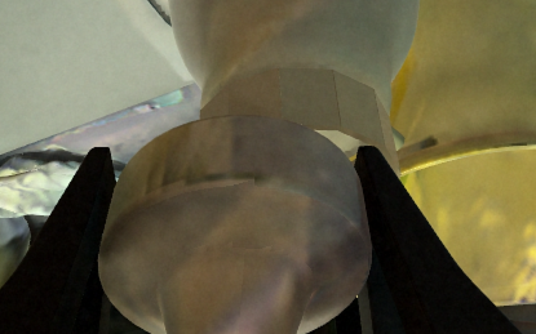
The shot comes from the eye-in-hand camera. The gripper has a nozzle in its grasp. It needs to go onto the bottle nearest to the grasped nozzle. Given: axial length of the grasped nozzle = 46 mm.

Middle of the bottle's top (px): (297, 186)
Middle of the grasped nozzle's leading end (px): (237, 202)
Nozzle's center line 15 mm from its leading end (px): (239, 268)
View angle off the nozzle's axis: 44°
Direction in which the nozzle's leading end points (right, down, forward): [-0.02, -0.57, 0.82]
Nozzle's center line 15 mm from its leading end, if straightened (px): (238, 280)
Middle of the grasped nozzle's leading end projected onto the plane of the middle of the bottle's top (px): (236, 170)
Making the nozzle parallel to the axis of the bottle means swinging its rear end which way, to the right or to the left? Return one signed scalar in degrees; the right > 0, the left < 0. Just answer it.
-1
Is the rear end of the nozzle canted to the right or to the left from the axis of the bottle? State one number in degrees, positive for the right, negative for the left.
1
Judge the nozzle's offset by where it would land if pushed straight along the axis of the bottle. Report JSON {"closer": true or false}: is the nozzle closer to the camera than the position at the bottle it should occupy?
{"closer": true}
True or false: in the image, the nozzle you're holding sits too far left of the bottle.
True
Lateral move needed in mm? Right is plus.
11 mm
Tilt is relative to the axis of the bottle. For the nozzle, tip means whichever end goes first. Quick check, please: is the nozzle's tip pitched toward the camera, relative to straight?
No
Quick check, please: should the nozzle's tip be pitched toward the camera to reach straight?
Yes
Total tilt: 13°
